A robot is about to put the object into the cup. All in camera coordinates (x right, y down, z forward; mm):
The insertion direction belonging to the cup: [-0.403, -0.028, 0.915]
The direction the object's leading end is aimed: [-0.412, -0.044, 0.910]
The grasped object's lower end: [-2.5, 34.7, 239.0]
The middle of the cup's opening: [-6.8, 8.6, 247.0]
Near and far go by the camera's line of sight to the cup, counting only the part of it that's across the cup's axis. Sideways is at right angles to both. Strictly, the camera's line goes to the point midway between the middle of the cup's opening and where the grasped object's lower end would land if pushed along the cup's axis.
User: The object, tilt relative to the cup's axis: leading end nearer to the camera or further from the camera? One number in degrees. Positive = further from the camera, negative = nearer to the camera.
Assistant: -1
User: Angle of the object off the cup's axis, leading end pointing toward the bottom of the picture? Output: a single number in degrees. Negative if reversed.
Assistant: -1
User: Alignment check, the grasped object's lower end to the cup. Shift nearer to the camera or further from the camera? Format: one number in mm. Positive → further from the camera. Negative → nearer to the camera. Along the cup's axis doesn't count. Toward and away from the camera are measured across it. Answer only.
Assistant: -8.0
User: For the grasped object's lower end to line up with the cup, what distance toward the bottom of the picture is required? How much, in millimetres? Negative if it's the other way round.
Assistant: -24.5
